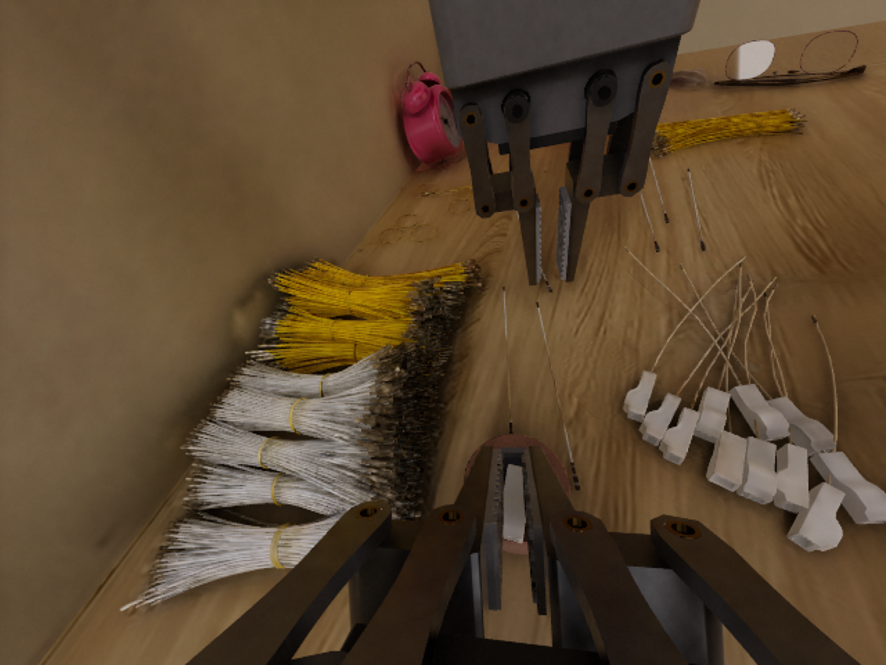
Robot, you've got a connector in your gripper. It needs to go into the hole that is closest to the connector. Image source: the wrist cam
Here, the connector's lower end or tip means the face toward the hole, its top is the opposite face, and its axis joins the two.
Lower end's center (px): [515, 503]

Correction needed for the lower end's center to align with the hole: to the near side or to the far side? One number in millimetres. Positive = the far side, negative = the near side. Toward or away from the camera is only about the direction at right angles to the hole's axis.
10.4
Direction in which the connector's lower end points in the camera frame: [0.18, 0.66, 0.73]
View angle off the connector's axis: 15°

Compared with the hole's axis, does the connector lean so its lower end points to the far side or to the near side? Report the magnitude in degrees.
0°

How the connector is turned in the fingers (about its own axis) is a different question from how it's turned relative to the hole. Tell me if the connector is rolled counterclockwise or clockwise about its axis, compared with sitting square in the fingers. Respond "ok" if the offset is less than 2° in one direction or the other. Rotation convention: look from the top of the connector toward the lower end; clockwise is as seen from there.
Clockwise
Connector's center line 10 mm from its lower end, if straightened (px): [513, 496]
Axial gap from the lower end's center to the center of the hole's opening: 6.6 mm

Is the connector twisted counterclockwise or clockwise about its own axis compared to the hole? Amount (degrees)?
12° clockwise

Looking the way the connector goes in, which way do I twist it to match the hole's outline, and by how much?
Counterclockwise, 12°
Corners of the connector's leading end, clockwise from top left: [508, 469], [531, 474], [522, 544], [497, 536]
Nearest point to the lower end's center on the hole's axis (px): [513, 477]
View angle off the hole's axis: 18°
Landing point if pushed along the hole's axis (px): [515, 508]
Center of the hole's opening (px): [514, 482]
